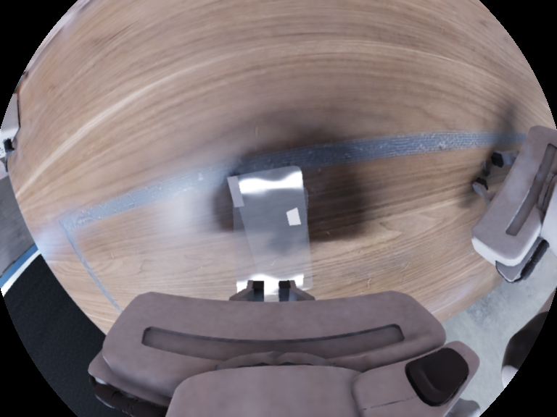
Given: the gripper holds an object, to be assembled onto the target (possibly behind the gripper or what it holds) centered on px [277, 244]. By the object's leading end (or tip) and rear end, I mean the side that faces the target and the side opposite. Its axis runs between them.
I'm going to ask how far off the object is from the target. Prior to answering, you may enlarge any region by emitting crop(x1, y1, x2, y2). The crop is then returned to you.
crop(140, 100, 380, 340)
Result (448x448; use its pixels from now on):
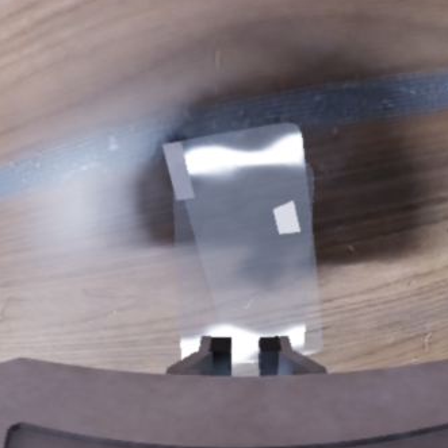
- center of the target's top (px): (257, 269)
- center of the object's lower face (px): (242, 322)
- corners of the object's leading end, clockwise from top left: (173, 159), (314, 161), (294, 431), (189, 431)
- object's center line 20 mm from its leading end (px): (242, 344)
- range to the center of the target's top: 20.1 cm
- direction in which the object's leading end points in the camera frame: [-0.04, -0.18, 0.98]
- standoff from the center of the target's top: 34 mm
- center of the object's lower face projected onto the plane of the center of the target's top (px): (242, 280)

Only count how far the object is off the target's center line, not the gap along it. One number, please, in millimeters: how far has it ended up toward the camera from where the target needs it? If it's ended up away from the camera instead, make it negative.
-7 mm

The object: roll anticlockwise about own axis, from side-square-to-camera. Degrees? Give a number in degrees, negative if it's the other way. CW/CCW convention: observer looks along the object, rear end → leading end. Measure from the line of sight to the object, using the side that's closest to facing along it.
-1

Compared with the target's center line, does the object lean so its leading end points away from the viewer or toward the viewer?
away

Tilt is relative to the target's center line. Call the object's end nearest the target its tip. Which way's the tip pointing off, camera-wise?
Away from the camera.

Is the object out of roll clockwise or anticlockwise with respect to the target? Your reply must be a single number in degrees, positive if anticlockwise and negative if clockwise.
-11

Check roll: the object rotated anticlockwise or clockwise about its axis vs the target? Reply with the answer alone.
clockwise
